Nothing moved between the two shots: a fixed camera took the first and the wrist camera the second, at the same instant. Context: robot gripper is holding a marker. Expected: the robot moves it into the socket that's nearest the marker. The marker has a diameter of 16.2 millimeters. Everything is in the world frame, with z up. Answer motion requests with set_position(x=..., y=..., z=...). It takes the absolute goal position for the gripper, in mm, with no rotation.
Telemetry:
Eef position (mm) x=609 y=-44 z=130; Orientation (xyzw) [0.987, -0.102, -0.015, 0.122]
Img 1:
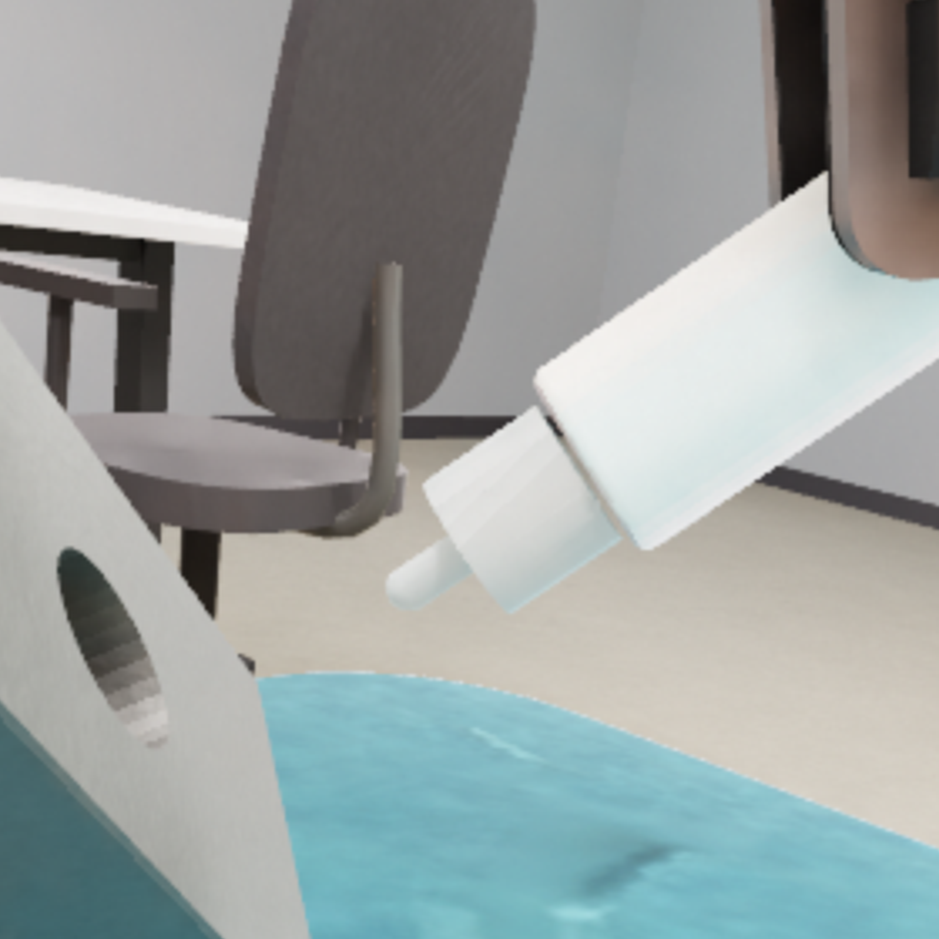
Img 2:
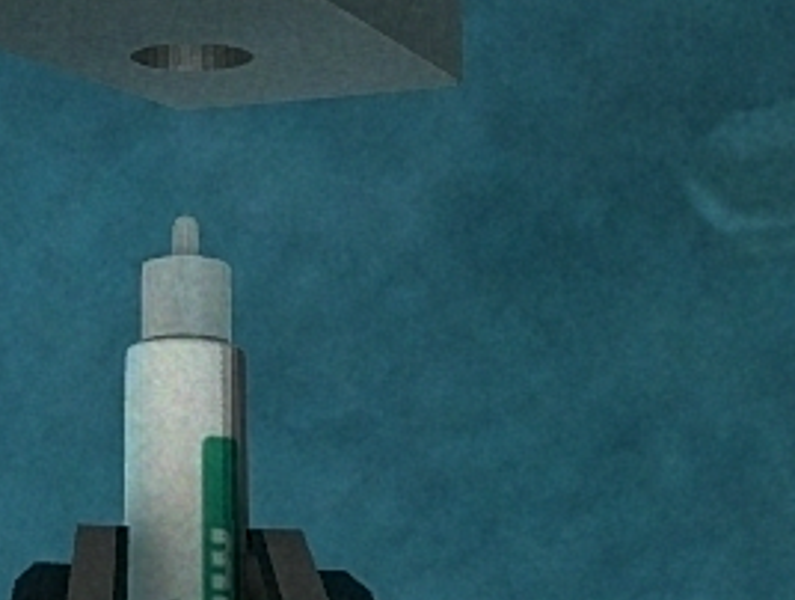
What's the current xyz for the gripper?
x=609 y=-44 z=130
